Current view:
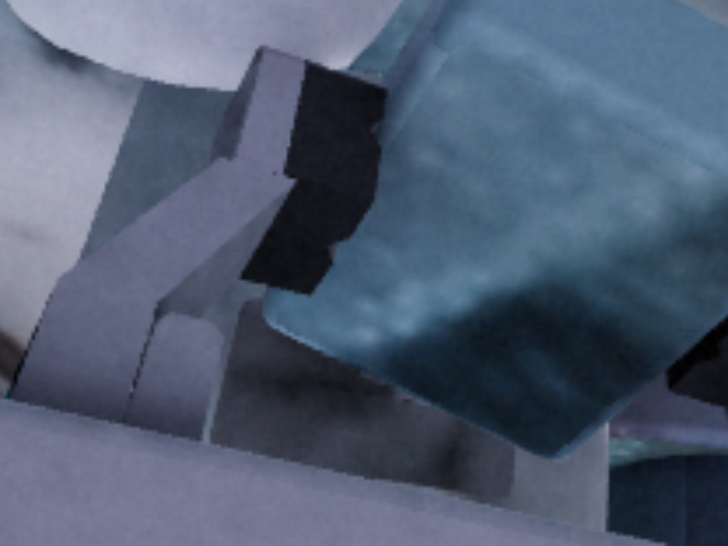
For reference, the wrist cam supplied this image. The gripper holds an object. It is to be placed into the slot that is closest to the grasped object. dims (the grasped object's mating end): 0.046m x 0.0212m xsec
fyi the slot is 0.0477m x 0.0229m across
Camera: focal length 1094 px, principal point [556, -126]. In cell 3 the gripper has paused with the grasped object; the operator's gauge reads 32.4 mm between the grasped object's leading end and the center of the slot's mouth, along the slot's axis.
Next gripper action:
Tilt the object's rear end 7° left and 10° down in the image, pivoting on its leading end. Twist it 13° counterclockwise, as seen from its rear end. Then slide it straight in.

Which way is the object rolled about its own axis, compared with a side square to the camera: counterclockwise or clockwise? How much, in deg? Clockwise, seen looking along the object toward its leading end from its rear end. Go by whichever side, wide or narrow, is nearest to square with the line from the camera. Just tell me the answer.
counterclockwise, 18°

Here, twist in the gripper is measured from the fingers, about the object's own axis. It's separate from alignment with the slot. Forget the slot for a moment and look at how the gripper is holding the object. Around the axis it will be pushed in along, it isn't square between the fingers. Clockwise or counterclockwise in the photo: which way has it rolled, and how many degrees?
clockwise, 13 degrees

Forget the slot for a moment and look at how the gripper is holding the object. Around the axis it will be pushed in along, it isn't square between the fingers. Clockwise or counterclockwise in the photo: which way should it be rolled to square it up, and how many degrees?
counterclockwise, 13 degrees

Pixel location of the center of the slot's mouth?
[375, 396]

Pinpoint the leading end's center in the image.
[428, 330]

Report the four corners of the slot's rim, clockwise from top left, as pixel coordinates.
[243, 295], [523, 349], [511, 500], [204, 451]

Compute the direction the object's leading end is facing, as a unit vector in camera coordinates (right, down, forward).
[-0.45, 0.71, 0.54]

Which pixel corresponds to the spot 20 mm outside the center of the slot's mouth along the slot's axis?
[408, 356]

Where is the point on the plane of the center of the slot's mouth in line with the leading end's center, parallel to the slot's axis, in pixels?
[373, 398]

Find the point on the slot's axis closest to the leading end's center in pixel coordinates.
[431, 328]

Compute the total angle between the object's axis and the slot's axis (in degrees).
12°
